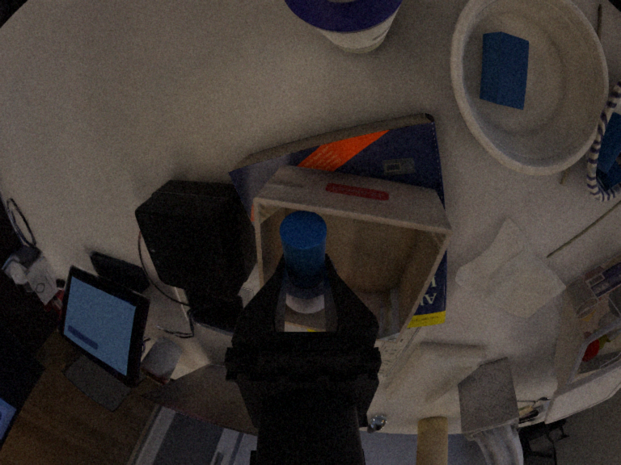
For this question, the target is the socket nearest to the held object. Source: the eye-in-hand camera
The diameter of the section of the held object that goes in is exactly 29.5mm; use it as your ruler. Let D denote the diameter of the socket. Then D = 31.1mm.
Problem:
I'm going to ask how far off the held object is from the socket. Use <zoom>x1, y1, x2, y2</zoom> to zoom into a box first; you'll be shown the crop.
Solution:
<zoom>250, 220, 350, 320</zoom>
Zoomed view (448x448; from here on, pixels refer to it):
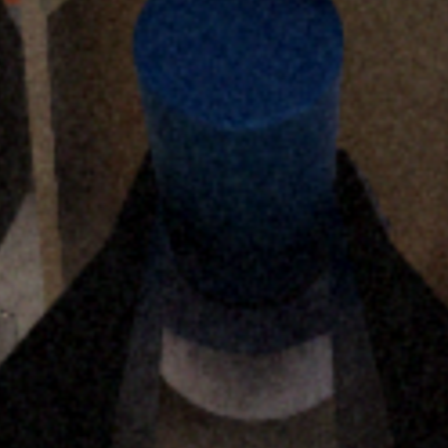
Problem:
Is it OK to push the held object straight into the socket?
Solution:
Not yet. Shift the held object 1.6 mm farther from the camera. Then slide it straight in.
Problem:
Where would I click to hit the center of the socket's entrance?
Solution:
(251, 231)
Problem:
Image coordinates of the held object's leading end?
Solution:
(249, 228)
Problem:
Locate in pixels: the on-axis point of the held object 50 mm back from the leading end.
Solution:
(239, 75)
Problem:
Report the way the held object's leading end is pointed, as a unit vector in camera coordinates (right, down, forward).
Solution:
[0.01, 0.56, 0.83]
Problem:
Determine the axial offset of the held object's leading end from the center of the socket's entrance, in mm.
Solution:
4.3 mm
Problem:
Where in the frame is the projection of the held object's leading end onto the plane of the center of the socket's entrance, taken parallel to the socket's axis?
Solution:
(249, 239)
